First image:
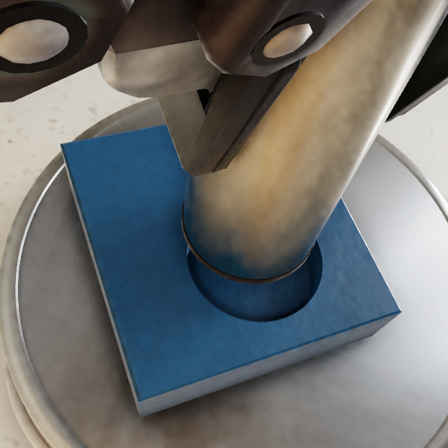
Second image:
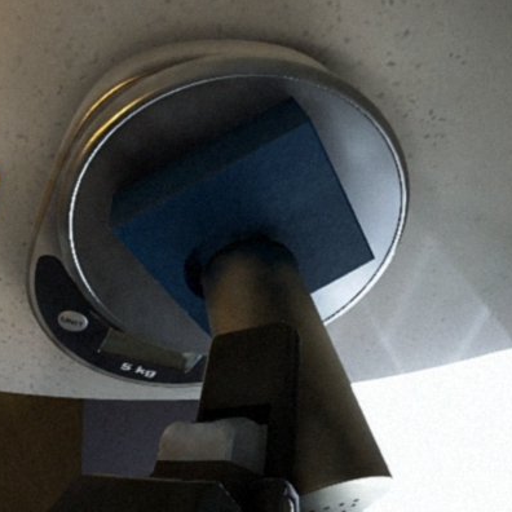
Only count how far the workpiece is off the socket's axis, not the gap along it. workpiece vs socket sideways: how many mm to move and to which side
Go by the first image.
4.5 mm, right
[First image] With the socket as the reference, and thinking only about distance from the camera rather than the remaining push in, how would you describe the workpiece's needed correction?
Closer to the camera
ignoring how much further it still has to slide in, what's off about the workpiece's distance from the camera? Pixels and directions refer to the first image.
it's too far
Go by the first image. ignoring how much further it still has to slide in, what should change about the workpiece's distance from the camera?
make it closer
